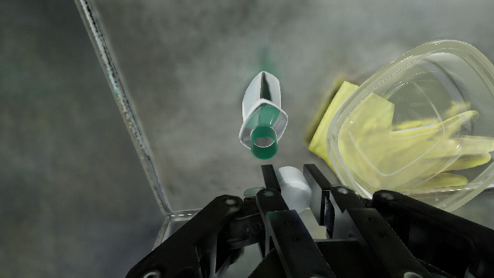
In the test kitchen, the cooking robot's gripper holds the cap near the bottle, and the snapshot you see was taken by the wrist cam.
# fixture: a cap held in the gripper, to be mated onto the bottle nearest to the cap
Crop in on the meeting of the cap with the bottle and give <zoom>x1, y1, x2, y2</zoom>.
<zoom>220, 100, 350, 230</zoom>
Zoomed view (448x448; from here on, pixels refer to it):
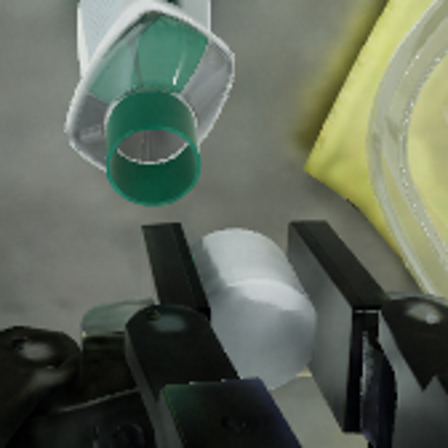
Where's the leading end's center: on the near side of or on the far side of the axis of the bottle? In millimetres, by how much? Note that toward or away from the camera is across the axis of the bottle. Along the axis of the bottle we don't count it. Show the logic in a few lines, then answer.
Leading end at [230, 283], bottle at [153, 166]
Gap along the axis ≈ 30.1 mm
Pushed straight on, it lands at [214, 195]
Its miss has a component of 35.6 px to the far side
Scale that way ≈ 3.94 px/mm
Offset = 35.6 / 3.94 = 9.0 mm
=> far side, 9.0 mm
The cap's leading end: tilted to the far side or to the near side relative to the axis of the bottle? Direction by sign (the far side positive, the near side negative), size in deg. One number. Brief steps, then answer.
If it were straight, the cap would be seen about 39° from end-on
It's seen about 32° from end-on
Its back end leans 39 - 32 = 7° to the near side, so its leading end points to the far side
=> 7
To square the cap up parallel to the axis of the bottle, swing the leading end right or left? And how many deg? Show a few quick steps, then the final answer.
Leading end at [230, 283]
10 mm back along its center line: [242, 312]
If it were straight, that would be at [236, 319]
The difference has a component of 6.4 px right
At about 5.74 px/mm, that's 6.4 / 5.74 = 1.1 mm
Its back end leans asin(1.1 / 10) = 6° that way, so its leading end points left
=> right, 6°
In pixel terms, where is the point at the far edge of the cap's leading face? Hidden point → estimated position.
[236, 335]
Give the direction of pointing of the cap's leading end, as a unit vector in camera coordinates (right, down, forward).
[-0.07, -0.35, 0.94]
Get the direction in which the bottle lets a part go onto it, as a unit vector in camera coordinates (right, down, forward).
[0.02, -0.49, 0.87]
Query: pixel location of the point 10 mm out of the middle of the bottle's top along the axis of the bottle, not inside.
[155, 192]
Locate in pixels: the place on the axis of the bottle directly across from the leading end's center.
[159, 252]
